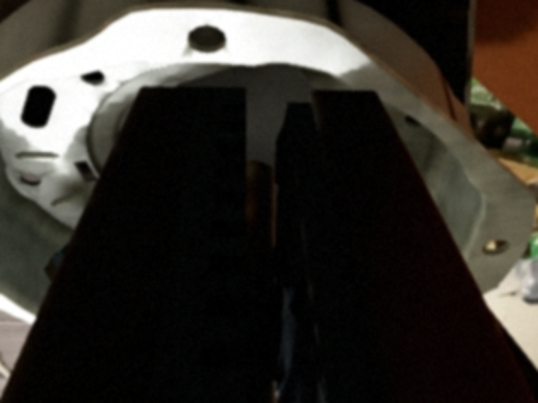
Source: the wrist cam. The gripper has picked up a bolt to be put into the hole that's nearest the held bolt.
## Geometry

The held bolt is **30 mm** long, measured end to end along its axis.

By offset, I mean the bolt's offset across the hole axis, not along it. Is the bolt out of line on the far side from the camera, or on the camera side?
On the far side from the camera, 2 mm.
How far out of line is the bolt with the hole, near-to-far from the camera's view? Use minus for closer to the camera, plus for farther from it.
+2 mm
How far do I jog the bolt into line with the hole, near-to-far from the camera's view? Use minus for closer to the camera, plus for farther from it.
-2 mm
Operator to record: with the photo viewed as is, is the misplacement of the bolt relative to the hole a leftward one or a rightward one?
Rightward
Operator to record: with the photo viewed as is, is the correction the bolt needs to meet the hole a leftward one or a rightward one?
Leftward
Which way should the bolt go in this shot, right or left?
It should go left.
